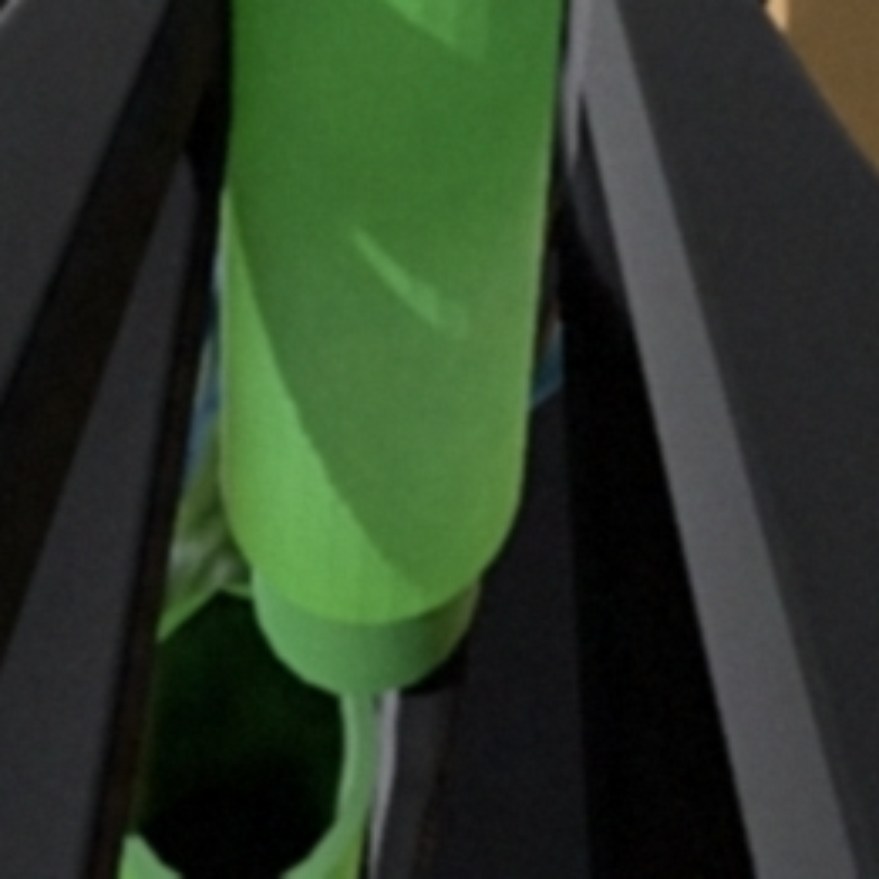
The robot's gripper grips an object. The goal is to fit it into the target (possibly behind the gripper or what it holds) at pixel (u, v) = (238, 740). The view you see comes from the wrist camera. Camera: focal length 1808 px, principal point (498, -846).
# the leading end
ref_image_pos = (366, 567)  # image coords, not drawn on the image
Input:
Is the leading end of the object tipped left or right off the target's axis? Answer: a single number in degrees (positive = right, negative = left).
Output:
5
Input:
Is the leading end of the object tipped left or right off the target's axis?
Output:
Right
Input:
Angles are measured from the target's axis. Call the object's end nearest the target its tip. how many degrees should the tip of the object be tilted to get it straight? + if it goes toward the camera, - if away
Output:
-3°
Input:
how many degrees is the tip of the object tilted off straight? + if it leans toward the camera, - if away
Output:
+3°
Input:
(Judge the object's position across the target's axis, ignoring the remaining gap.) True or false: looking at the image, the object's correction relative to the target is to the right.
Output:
False
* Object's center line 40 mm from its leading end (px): (388, 100)
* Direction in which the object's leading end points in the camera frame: [-0.06, 0.94, 0.34]
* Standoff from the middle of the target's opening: 17.5 mm
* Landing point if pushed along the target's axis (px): (339, 722)
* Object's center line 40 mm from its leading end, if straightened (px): (441, 137)
